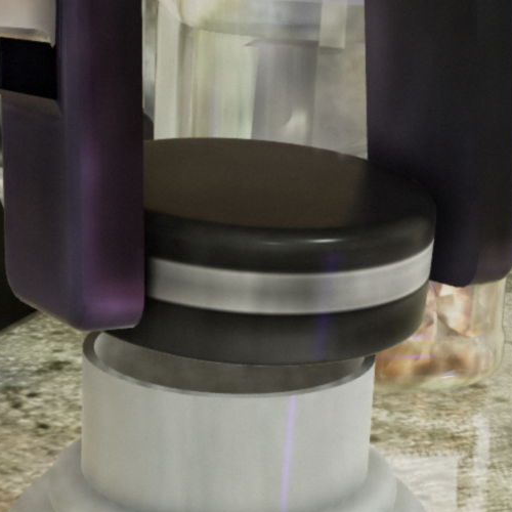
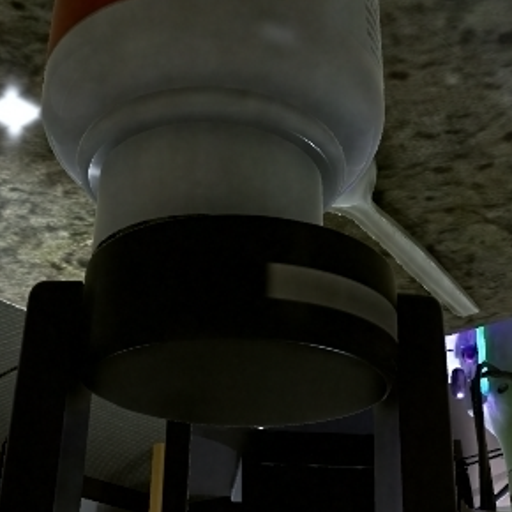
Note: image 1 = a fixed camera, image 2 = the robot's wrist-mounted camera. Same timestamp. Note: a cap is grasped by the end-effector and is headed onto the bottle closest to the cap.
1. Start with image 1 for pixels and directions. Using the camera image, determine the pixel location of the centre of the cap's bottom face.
(249, 300)
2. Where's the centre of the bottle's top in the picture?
(231, 346)
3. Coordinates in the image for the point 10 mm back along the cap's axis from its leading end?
(255, 216)
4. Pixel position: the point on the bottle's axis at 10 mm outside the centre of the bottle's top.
(234, 259)
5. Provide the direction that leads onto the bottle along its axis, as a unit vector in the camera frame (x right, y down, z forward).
[-0.09, 0.95, 0.30]
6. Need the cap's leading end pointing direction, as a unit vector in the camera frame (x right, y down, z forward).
[-0.12, 0.93, 0.34]
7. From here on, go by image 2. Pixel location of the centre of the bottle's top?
(207, 272)
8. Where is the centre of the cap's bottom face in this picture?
(240, 281)
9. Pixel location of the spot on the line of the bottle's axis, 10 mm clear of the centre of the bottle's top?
(204, 341)
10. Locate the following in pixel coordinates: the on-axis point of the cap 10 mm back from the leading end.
(238, 355)
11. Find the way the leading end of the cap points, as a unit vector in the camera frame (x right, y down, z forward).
[0.02, -0.90, 0.43]
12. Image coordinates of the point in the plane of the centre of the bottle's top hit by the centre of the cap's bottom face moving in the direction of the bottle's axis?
(241, 258)
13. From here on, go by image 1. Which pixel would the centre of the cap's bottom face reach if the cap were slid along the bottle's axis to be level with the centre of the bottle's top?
(248, 329)
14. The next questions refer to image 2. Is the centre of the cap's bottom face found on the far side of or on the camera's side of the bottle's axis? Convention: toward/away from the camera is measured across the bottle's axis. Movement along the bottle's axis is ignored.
Camera's side
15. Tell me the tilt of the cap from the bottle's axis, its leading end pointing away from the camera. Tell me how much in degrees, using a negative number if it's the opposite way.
-3
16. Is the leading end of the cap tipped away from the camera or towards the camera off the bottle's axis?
Towards
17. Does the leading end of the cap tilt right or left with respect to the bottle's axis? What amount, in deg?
0°
